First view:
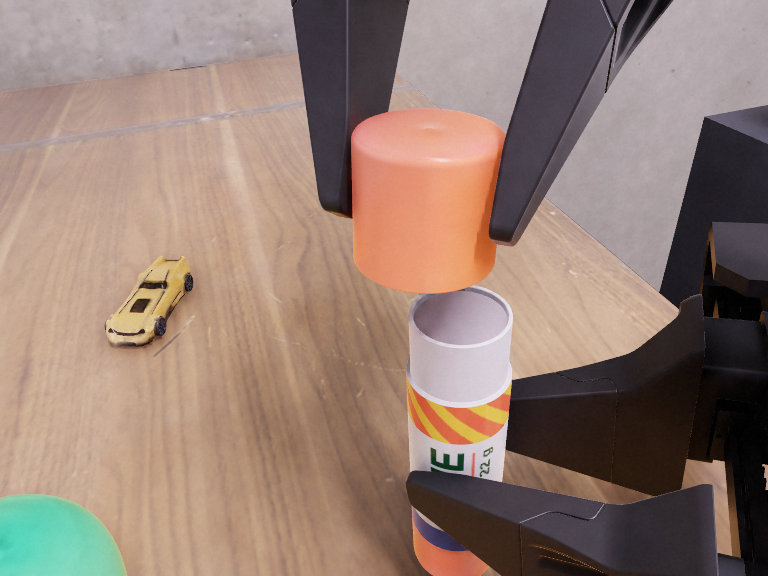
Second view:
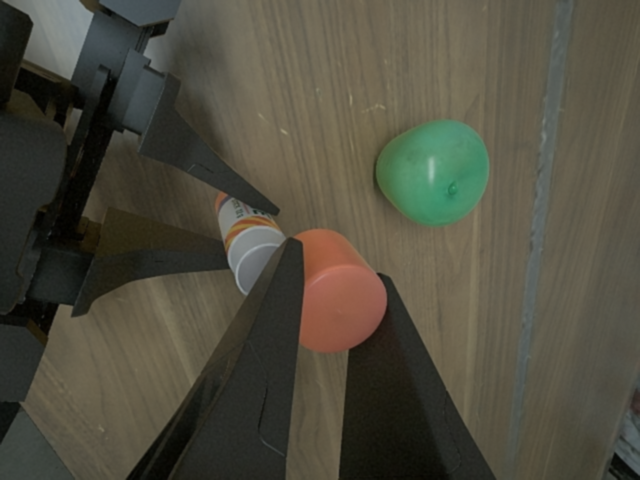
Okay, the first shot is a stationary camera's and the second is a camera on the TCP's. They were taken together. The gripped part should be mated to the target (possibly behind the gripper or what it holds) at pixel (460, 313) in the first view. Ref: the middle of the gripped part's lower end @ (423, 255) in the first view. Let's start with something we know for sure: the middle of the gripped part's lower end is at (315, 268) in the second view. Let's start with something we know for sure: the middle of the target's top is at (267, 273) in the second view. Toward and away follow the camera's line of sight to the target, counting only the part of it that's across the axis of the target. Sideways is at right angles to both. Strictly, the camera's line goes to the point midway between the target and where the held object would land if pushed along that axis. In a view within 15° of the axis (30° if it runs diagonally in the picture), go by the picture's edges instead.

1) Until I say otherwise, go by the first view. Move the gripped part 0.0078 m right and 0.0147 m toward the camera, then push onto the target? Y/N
No. That move goes the wrong way. Swing the gripped part's tail end 3 degrees left and 2 degrees toward the camera, pivoting on its leading end. Shift the gripped part 0.0078 m right and 0.0147 m away from the camera. Then slide it straight on.

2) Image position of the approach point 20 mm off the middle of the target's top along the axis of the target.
(461, 240)

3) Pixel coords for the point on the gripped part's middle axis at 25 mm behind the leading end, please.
(429, 129)

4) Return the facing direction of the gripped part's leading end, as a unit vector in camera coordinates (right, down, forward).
[0.00, 0.84, 0.55]

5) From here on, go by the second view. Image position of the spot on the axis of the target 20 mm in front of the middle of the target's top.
(279, 299)

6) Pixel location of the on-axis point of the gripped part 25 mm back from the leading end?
(341, 313)

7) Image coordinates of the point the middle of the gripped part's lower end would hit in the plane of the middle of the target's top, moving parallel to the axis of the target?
(294, 239)

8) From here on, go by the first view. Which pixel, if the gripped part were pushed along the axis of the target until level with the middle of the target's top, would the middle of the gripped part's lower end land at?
(425, 353)
